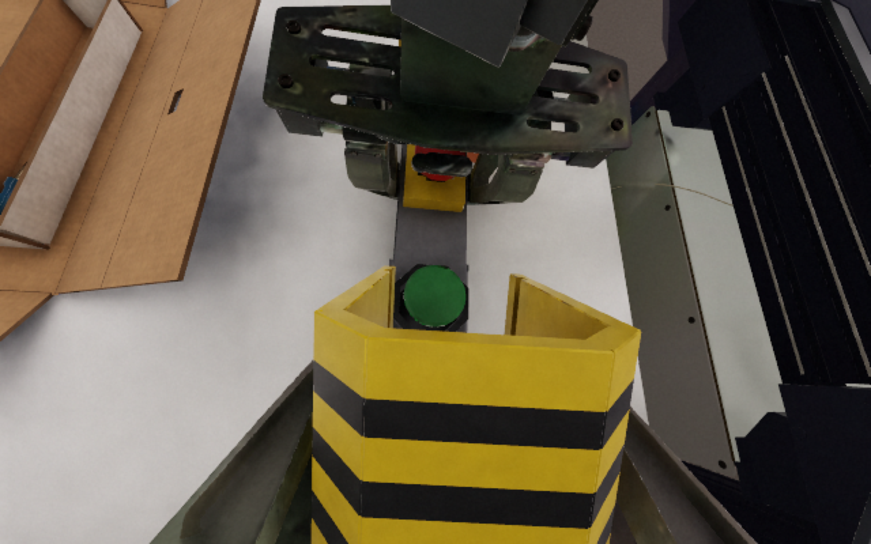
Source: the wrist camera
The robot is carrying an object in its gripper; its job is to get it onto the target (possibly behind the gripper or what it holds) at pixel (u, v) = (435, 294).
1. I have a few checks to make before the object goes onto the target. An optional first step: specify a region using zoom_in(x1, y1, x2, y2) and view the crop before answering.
zoom_in(250, 10, 750, 510)
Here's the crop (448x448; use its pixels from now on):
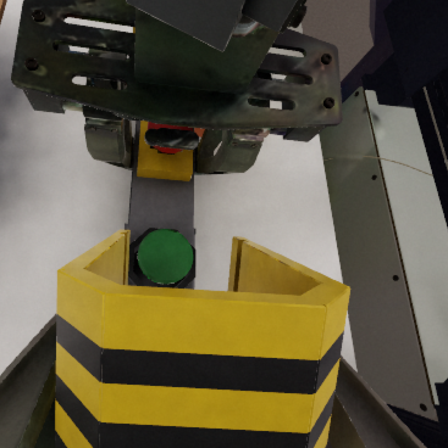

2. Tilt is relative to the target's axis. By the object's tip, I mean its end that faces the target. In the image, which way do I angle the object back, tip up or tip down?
Tip down

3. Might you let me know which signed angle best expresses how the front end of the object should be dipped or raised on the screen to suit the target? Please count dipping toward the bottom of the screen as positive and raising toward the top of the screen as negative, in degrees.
+23°

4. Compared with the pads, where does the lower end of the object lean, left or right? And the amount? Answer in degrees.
1° left

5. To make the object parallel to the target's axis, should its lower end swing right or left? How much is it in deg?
6° left

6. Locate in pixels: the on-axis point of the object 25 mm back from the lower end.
(181, 302)

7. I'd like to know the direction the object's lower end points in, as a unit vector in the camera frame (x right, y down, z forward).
[0.00, -0.13, 0.99]

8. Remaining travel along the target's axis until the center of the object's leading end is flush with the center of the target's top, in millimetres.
Unclear when looking along the axis: roughly 16 to 32 mm. A look from the side would settle it.

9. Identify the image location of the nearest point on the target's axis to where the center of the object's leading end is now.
(170, 247)

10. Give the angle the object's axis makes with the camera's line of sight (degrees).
18

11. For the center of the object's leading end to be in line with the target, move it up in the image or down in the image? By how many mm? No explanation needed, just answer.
18 mm up

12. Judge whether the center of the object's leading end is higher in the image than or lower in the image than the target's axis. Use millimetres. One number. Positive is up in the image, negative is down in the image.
-18

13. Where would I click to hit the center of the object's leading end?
(177, 283)

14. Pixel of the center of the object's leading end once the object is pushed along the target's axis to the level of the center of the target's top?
(172, 287)

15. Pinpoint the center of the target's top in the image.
(166, 254)
